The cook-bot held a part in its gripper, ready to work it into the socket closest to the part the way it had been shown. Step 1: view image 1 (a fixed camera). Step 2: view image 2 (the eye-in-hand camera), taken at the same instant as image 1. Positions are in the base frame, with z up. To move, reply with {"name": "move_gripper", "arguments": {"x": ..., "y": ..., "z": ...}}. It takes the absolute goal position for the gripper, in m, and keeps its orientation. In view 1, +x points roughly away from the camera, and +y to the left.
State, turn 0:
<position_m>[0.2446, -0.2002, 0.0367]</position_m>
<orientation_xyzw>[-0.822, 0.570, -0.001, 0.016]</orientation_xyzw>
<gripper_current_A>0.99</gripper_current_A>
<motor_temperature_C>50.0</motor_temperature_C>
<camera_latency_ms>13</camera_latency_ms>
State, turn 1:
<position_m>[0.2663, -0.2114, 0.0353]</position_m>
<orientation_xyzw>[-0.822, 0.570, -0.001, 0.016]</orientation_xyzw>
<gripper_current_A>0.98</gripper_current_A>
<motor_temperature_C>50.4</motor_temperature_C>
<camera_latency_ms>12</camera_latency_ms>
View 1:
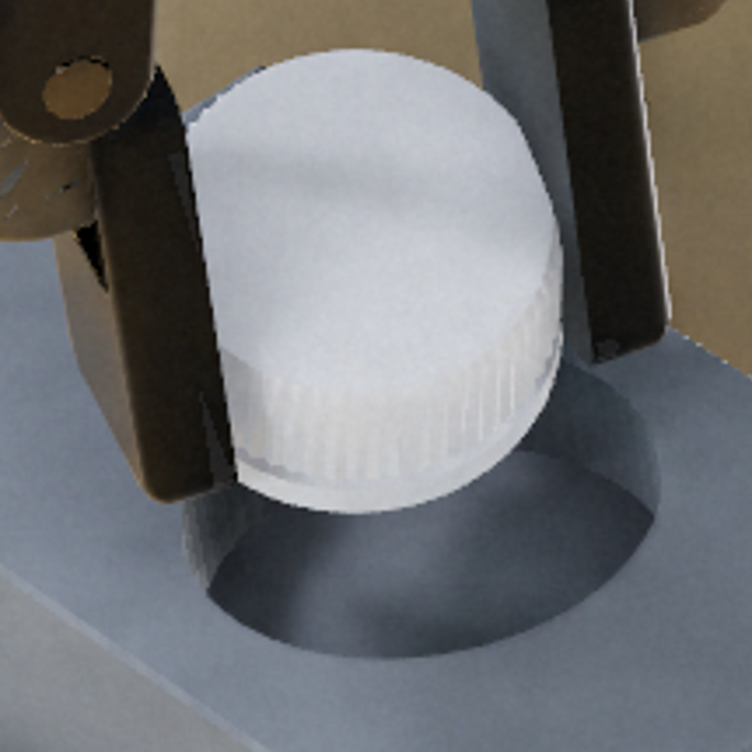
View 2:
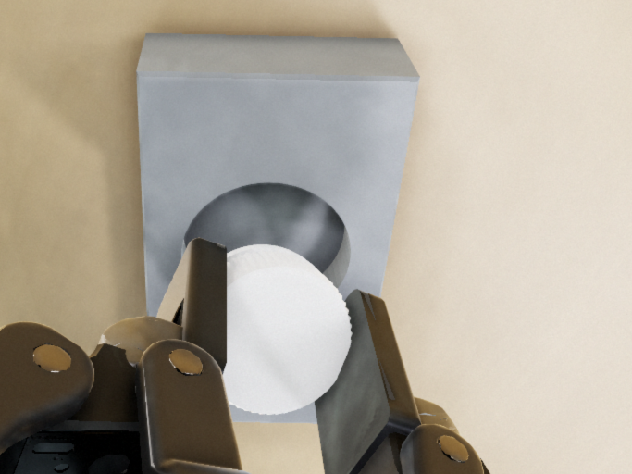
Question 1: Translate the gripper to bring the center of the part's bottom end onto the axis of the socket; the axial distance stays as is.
{"name": "move_gripper", "arguments": {"x": 0.2598, "y": -0.2151, "z": 0.0353}}

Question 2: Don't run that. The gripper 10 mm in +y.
{"name": "move_gripper", "arguments": {"x": 0.2663, "y": -0.2014, "z": 0.0353}}

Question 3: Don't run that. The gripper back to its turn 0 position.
{"name": "move_gripper", "arguments": {"x": 0.2446, "y": -0.2002, "z": 0.0367}}
